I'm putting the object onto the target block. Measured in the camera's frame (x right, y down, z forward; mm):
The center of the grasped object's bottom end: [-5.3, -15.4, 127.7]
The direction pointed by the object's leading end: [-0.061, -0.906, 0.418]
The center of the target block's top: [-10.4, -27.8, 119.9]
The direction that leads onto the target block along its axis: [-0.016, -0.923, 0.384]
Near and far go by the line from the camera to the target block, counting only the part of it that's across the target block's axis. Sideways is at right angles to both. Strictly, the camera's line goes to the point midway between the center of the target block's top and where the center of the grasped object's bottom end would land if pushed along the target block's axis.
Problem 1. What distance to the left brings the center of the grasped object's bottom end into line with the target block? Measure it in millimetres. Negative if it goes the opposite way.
5.7

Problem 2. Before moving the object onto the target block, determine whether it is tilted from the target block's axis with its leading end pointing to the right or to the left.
left

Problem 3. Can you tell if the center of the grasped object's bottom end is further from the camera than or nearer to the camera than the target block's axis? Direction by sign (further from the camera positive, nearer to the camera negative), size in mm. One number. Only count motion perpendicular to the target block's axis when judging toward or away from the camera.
11.7

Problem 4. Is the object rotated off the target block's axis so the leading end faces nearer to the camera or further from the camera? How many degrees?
further, 2.3 degrees
